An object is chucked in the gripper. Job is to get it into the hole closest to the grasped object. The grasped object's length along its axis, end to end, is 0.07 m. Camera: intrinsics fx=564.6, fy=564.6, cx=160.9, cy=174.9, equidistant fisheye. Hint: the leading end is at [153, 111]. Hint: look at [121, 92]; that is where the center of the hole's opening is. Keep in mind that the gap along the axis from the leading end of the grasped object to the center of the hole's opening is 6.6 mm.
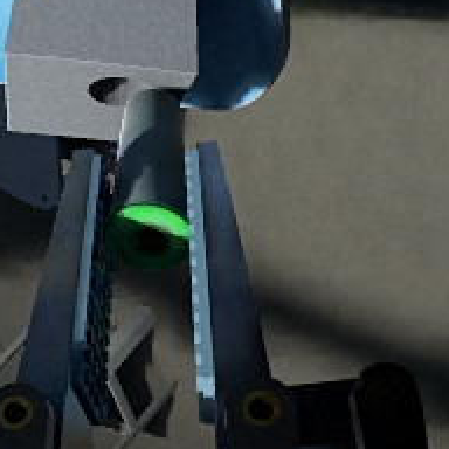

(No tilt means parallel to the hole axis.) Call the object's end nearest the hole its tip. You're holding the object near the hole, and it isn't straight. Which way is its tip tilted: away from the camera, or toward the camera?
away
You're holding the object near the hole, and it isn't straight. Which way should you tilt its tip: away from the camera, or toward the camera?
toward
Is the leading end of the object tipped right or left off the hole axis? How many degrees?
right, 1.9°
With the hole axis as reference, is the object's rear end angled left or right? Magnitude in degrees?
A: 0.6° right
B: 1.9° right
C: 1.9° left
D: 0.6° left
C
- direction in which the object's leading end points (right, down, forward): [0.01, -0.53, 0.85]
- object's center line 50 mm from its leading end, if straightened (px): [150, 260]
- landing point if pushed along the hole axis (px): [153, 93]
